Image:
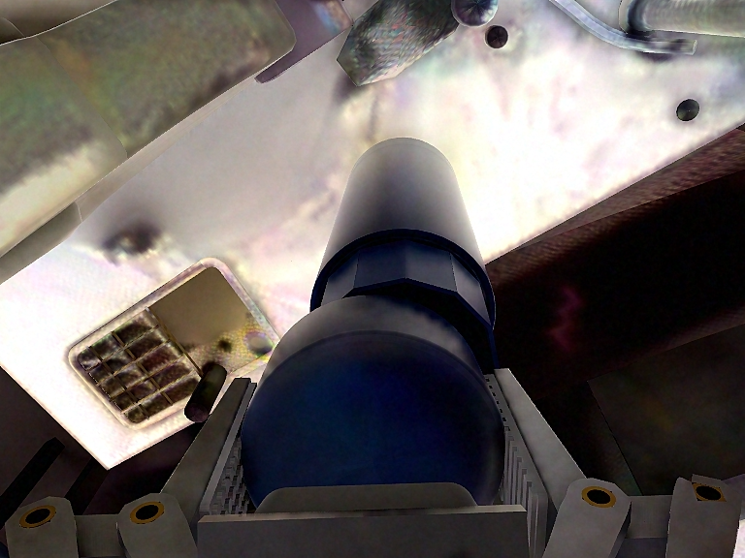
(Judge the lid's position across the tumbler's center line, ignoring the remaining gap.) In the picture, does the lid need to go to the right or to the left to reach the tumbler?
It needs to go to the right.

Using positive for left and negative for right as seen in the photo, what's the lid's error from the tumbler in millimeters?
+8.3 mm

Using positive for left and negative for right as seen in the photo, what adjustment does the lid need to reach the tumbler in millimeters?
-8.3 mm

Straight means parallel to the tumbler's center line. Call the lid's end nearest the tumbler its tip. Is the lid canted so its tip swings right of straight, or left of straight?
Left

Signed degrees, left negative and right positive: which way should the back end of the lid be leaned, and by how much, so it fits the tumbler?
-3°

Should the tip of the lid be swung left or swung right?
It should be swung right.

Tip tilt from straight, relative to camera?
11° away from the camera.

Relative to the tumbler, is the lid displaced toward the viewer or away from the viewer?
Away from the viewer

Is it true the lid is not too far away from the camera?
No
